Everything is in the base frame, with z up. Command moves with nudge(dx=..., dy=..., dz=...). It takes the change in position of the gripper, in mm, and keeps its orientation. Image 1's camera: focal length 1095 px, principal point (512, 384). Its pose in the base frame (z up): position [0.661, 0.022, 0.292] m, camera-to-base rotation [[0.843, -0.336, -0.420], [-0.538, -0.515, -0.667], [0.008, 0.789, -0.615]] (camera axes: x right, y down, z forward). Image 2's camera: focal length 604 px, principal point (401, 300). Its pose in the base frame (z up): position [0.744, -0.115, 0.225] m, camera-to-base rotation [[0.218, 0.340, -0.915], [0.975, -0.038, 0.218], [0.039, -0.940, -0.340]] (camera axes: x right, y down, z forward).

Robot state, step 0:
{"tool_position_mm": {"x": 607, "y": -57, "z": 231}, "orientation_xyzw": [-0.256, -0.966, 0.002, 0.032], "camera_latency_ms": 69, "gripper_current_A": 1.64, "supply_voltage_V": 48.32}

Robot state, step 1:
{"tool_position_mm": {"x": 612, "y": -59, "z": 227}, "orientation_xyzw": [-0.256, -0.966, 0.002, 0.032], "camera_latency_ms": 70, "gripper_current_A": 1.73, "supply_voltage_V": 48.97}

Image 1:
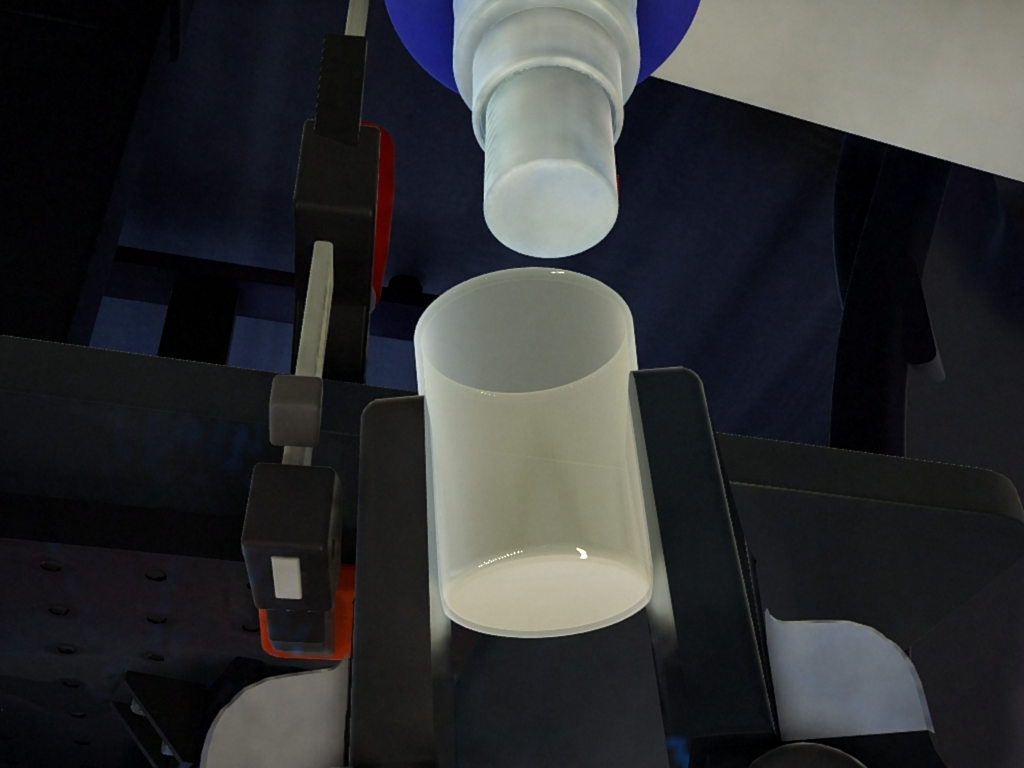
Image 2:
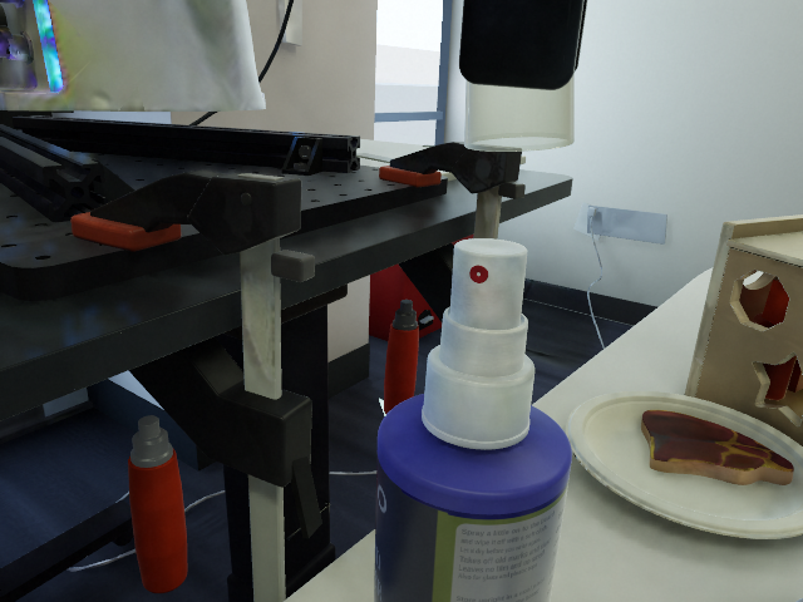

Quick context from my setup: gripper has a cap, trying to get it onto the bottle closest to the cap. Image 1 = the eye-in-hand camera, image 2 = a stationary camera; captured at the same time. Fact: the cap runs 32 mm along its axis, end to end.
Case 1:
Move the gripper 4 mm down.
nudge(dx=0, dy=0, dz=-4)

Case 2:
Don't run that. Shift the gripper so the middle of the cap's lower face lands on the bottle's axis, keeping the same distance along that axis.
nudge(dx=1, dy=-5, dz=0)

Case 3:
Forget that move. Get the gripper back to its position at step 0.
nudge(dx=-5, dy=2, dz=4)
